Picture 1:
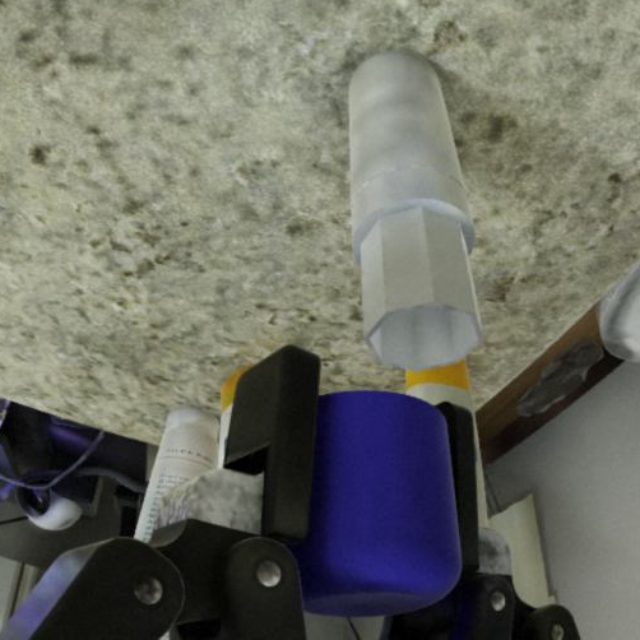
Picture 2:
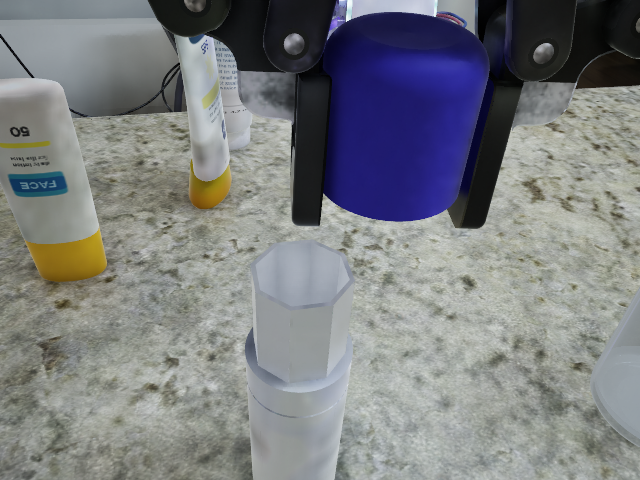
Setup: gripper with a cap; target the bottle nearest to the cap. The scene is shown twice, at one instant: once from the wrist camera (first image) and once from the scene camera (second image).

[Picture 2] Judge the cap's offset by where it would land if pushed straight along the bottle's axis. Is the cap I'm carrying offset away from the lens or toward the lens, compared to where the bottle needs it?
It's offset away from the lens.
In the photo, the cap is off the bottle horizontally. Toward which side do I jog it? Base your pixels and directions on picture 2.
The left side
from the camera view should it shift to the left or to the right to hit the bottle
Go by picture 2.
to the left
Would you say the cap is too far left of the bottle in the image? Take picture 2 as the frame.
No
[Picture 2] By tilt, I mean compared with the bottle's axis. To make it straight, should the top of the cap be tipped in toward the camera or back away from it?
It should be tipped 2 degrees back away from the camera.
